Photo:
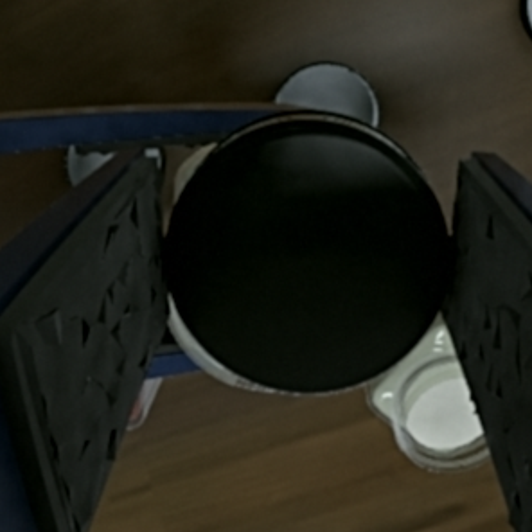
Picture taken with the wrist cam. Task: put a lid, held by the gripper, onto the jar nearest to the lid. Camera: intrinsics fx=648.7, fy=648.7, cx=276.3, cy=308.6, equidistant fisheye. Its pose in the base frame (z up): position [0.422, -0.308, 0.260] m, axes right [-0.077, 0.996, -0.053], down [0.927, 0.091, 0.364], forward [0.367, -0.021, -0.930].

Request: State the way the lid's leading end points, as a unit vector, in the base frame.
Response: [0.02, 0.01, -1.00]
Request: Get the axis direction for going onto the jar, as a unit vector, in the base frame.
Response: [0.00, 0.00, -1.00]
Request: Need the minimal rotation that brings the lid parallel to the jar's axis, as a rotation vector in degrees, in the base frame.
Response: [0, 1, 0]
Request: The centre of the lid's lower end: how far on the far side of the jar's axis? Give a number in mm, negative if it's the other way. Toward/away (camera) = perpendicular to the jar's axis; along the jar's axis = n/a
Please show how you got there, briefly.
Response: Leading end at [308, 244], jar at [269, 297]
Gap along the axis ≈ 2.9 mm
Pushed straight on, it lands at [308, 239]
Its miss has a component of 62.6 px toward the camera
Scale that way ≈ 5.92 px/mm
Offset = 62.6 / 5.92 = 10.6 mm
Answer: -10.6
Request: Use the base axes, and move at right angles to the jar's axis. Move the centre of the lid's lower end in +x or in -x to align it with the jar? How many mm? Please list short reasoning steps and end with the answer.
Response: Move right ≈ -5.1 mm, along [0.03, 1.00, 0.00]
Move away from the camera ≈ 10.6 mm, along [1.00, -0.03, 0.00]
x: -5.1 × 0.03 + 10.6 × 1.0 = 10.4 mm
Answer: +x, 10.4 mm
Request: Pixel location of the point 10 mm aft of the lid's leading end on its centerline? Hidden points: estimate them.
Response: [307, 262]
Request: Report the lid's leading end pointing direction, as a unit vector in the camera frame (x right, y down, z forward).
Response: [0.06, -0.35, 0.94]
